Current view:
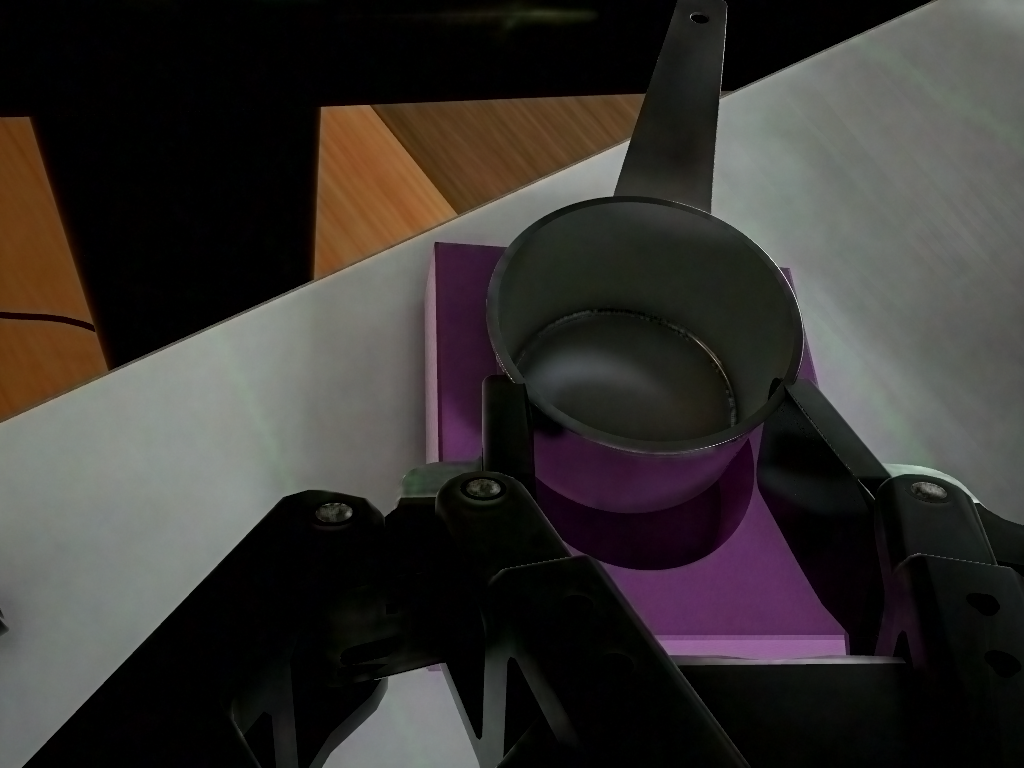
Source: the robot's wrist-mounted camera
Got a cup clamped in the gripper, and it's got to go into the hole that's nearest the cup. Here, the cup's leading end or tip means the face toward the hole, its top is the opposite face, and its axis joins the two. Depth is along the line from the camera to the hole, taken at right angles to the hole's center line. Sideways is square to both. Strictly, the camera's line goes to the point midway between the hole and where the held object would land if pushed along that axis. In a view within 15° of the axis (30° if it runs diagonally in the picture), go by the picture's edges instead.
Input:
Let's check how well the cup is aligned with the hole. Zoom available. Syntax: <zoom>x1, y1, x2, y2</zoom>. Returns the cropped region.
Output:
<zoom>280, 230, 800, 750</zoom>
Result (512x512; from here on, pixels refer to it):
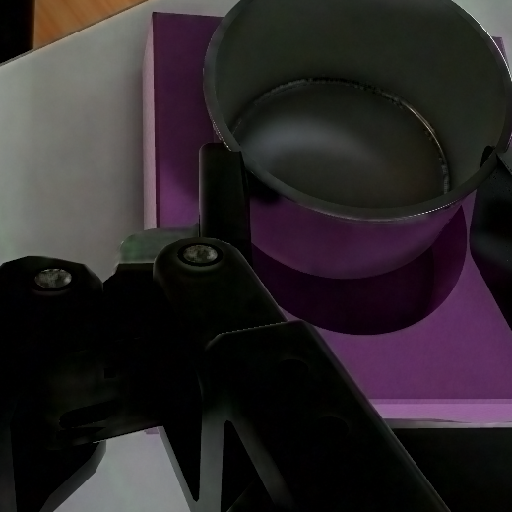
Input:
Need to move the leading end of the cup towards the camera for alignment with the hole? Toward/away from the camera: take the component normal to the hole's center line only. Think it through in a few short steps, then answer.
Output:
Leading end at [334, 173], hole at [347, 213]
Gap along the axis ≈ 8.1 mm
Pushed straight in, it lands at [323, 192]
Its miss has a component of 6.0 px away from the camera
Scale that way ≈ 4.06 px/mm
Offset = 6.0 / 4.06 = 1.5 mm
=> yes
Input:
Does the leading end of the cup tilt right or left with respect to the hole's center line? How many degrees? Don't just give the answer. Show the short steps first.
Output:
Leading end at [334, 173]
30 mm back along its center line: [359, 83]
If it were straight, that would be at [381, 91]
The difference has a component of 22.8 px left
At about 5.71 px/mm, that's 22.8 / 5.71 = 4.0 mm
Its top leans asin(4.0 / 30) = 8° that way, so its leading end points right
=> right, 8°
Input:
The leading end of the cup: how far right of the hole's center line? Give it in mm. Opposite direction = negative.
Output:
-6.5
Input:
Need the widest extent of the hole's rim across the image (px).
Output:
255 px
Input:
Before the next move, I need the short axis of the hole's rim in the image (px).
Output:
214 px
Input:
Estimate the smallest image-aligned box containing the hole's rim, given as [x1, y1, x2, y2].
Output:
[223, 107, 466, 335]
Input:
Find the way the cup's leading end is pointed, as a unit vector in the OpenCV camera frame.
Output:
[-0.05, 0.55, 0.84]
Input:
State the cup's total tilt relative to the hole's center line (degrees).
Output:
8°
